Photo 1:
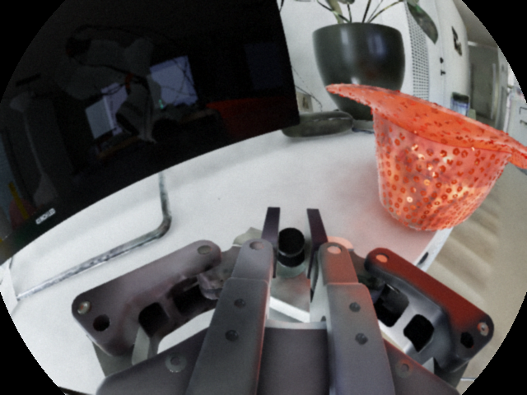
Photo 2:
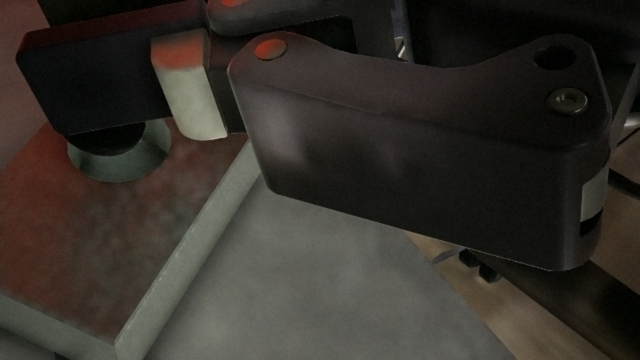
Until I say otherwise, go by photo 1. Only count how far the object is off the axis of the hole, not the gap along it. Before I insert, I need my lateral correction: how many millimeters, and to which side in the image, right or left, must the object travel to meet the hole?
2.5 mm, left
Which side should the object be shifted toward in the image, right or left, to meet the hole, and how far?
Left, 2.5 mm
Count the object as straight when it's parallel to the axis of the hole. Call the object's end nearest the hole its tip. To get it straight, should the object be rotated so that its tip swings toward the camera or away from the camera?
Toward the camera
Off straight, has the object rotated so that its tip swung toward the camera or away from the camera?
Away from the camera
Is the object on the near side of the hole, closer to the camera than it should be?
No
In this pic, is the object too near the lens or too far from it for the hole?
Too far
